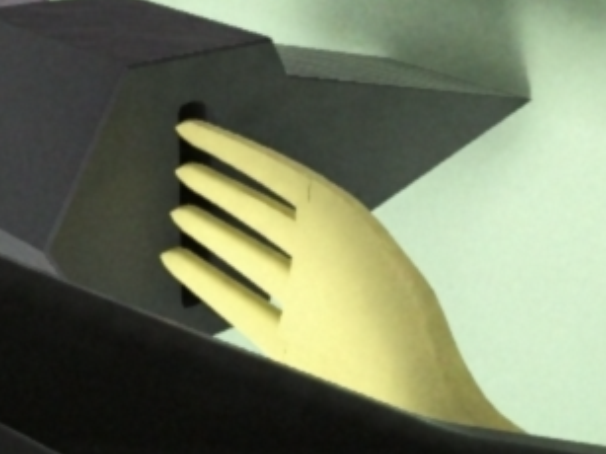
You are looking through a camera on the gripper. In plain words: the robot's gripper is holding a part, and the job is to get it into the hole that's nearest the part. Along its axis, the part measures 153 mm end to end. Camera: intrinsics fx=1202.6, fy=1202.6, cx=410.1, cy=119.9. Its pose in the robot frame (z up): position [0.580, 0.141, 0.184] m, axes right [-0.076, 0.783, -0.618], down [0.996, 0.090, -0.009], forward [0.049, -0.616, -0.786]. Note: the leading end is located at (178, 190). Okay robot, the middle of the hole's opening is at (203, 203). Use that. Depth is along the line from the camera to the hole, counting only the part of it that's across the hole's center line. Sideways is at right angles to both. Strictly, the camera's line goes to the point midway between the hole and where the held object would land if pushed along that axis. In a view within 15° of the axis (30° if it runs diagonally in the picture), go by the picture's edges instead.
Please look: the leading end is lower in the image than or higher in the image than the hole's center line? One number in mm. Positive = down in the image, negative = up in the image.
-0.3
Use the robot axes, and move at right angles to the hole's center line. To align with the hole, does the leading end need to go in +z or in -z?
-z
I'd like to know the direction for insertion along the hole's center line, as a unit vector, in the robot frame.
[-0.16, -0.99, 0.00]
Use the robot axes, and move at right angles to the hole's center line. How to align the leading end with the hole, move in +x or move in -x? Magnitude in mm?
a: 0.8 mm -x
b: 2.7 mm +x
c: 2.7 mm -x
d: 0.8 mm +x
b
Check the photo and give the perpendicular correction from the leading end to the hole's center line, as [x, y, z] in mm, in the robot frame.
[2.7, -0.4, -6.7]
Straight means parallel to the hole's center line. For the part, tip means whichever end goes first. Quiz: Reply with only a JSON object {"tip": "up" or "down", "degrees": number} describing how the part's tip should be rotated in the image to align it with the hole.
{"tip": "down", "degrees": 7}
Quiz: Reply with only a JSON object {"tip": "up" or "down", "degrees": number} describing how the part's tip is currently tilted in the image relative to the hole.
{"tip": "up", "degrees": 7}
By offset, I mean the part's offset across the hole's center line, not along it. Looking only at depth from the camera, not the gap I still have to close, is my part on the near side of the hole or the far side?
It's on the near side.
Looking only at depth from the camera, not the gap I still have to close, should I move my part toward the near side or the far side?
Toward the far side.
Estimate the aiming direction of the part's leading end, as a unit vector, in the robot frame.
[-0.30, -0.95, 0.06]
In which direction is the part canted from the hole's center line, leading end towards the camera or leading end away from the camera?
towards
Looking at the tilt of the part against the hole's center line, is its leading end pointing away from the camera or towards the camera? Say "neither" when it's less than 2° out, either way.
towards
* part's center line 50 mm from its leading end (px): (497, 393)
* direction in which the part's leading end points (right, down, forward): [-0.76, -0.39, 0.53]
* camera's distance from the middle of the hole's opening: 16.0 cm
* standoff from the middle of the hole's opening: 2.3 mm
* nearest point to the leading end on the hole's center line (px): (214, 208)
